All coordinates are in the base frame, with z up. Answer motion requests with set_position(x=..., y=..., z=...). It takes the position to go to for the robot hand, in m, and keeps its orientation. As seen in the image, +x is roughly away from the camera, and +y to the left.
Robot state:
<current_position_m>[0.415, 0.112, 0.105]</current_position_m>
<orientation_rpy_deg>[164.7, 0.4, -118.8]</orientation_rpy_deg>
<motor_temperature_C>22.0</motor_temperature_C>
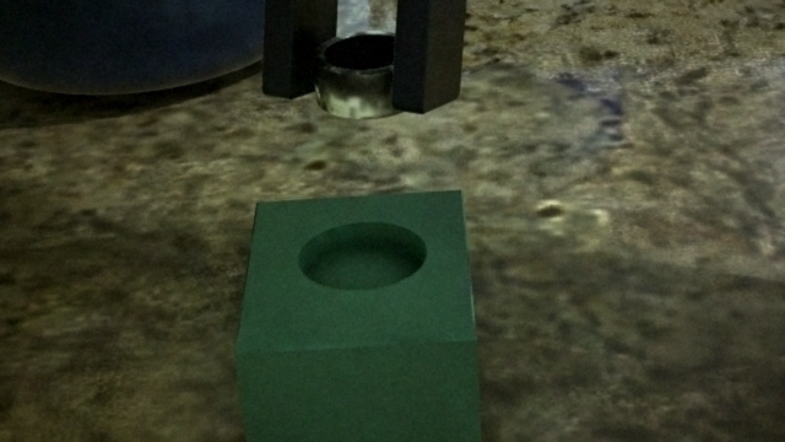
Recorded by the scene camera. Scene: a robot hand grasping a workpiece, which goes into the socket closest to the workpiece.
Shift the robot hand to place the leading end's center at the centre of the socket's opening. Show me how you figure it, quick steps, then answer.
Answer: Now at [0.415, 0.112, 0.105]
Move by [-0.007, 0.005, -0.037]
x: 0.415 - 0.007 = 0.408
y: 0.112 + 0.005 = 0.117
z: 0.105 - 0.037 = 0.068
=> set_position(x=0.408, y=0.117, z=0.068)
